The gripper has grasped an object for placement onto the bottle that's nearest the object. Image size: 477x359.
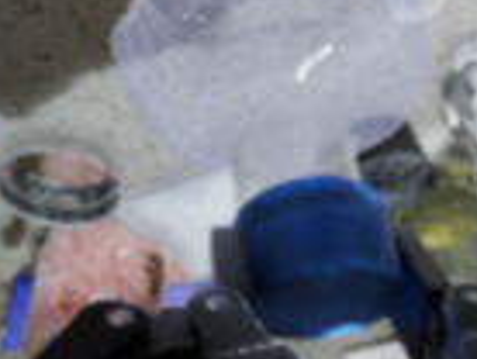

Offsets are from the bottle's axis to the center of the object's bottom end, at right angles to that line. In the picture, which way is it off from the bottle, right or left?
right
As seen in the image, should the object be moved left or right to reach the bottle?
Left
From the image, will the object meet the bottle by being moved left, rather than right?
Yes
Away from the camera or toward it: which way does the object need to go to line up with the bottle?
away
